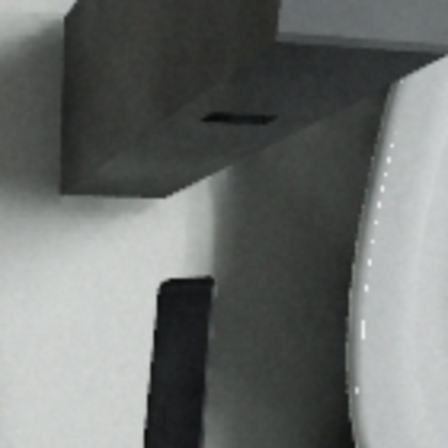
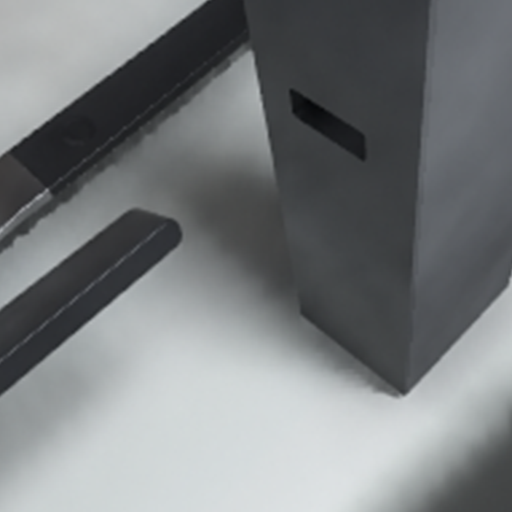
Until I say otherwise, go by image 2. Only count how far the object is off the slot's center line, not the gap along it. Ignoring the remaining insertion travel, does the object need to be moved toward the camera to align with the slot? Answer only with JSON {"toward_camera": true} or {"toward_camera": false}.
{"toward_camera": true}

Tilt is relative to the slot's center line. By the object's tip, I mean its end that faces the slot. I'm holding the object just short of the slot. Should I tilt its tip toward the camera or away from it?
Toward the camera.

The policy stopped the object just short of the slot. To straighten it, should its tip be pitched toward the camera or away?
Its tip should be pitched toward the camera.

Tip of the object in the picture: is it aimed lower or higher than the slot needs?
lower

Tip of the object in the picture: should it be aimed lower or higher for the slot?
higher

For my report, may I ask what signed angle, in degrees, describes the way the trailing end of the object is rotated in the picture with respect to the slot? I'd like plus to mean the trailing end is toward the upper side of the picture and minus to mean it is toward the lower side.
+3°

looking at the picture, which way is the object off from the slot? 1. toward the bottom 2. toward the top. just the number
2

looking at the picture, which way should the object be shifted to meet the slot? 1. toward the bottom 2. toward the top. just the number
1
